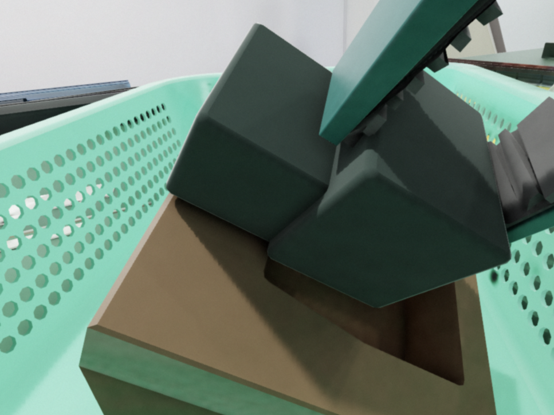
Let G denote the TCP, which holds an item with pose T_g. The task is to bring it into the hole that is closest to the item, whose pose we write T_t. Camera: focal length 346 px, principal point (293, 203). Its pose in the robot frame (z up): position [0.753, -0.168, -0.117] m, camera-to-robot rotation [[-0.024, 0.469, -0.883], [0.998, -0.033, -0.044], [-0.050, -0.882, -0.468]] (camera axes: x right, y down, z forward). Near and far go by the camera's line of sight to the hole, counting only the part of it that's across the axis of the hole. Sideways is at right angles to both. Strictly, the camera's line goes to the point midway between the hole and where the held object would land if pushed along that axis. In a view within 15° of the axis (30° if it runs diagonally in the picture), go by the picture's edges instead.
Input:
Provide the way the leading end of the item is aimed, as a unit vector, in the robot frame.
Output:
[-0.42, -0.54, -0.73]
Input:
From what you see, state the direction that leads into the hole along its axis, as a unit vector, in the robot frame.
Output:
[-0.40, -0.53, -0.75]
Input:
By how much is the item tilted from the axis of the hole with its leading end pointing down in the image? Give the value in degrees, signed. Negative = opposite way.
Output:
-2
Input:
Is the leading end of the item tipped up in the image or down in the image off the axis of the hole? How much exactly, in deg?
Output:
up, 2°
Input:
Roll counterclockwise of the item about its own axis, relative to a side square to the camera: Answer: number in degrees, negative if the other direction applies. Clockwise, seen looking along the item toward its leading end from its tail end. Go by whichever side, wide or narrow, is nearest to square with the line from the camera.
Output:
23
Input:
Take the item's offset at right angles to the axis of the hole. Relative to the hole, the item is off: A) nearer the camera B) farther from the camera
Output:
A
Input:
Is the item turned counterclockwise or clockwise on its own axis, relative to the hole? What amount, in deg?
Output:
counterclockwise, 1°
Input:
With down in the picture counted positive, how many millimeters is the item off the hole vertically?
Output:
-29.4 mm
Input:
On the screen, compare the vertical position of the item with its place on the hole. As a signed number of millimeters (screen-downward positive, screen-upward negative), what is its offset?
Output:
-29.4 mm
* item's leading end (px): (296, 193)
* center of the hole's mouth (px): (376, 262)
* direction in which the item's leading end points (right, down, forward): [-0.50, 0.46, 0.74]
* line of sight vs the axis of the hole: 48°
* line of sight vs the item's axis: 44°
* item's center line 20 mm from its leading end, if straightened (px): (337, 149)
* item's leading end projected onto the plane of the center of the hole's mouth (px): (294, 195)
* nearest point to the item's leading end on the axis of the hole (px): (379, 261)
